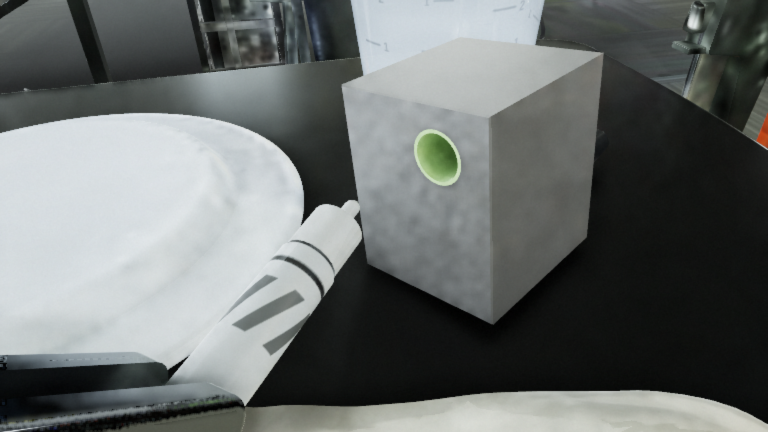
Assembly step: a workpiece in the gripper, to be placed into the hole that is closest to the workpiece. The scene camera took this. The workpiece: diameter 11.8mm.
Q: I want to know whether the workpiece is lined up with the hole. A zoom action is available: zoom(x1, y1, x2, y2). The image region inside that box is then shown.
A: zoom(180, 10, 600, 430)
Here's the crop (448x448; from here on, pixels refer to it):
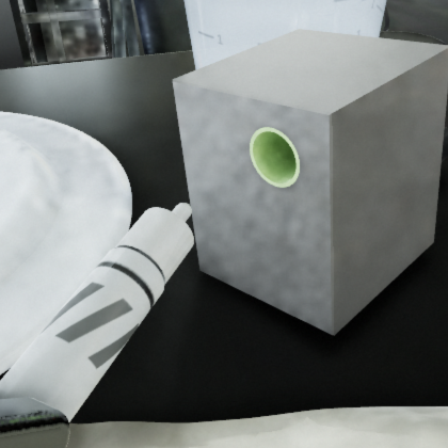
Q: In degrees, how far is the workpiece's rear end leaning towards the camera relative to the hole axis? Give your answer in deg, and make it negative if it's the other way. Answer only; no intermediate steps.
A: 6
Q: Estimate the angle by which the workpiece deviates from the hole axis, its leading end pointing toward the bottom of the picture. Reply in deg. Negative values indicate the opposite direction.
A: -17
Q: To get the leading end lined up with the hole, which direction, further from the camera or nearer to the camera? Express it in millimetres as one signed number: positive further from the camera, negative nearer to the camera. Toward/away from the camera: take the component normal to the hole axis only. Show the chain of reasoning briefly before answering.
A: Leading end at [187, 205], hole at [273, 157]
Gap along the axis ≈ 27.6 mm
Pushed straight in, it lands at [277, 153]
Its miss has a component of 5.1 px nearer to the camera
Scale that way ≈ 3.13 px/mm
Offset = 5.1 / 3.13 = 1.6 mm
Answer: 1.6
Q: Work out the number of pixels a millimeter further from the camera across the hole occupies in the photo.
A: 3.1
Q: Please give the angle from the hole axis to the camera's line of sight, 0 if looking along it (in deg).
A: 47°
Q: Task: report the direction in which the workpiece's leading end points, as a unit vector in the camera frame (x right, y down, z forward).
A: [0.46, -0.64, 0.62]
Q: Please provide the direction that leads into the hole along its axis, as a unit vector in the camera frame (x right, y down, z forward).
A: [0.69, -0.43, 0.58]
